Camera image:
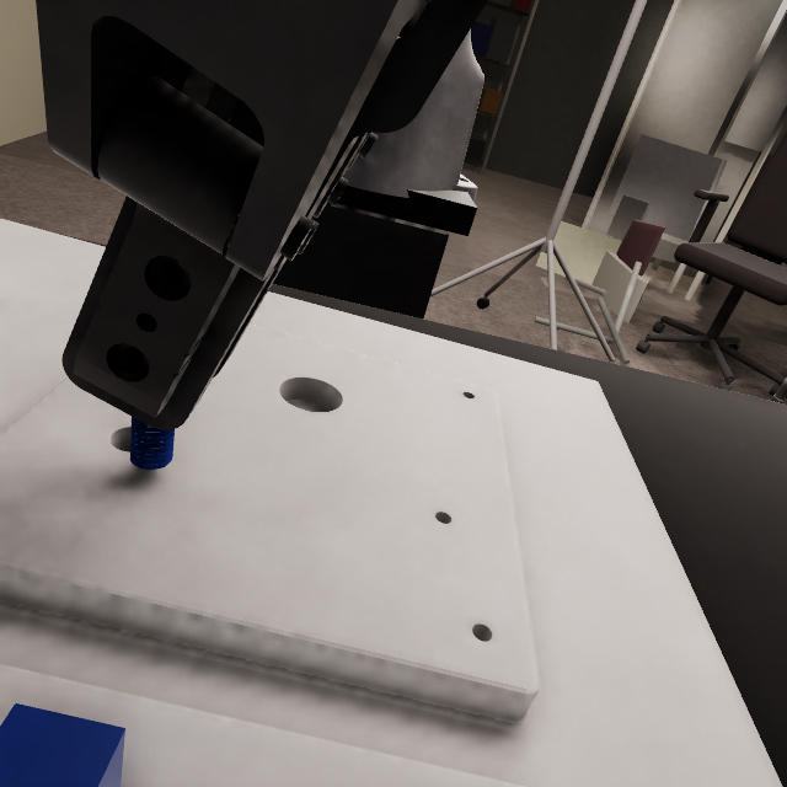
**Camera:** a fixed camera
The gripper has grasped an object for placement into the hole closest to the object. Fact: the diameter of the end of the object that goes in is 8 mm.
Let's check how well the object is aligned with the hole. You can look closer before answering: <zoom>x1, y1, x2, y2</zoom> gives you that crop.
<zoom>60, 380, 220, 540</zoom>
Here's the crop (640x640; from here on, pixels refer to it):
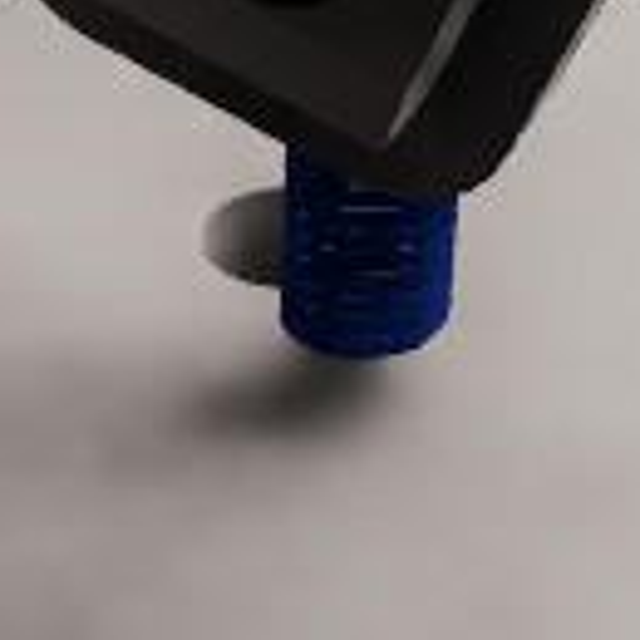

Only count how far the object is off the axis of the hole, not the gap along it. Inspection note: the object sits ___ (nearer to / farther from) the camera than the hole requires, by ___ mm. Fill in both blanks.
Nearer to, 11.0 mm

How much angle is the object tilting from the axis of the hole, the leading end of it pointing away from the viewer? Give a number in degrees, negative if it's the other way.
0.2

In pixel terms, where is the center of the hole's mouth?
[290, 235]

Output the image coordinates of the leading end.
[365, 316]

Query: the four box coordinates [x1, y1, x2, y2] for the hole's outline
[199, 187, 378, 286]

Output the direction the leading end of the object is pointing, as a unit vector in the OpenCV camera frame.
[-0.23, 0.84, 0.49]

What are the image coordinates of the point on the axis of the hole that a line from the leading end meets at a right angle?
[293, 185]

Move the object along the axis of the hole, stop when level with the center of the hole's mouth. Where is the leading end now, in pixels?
[361, 367]
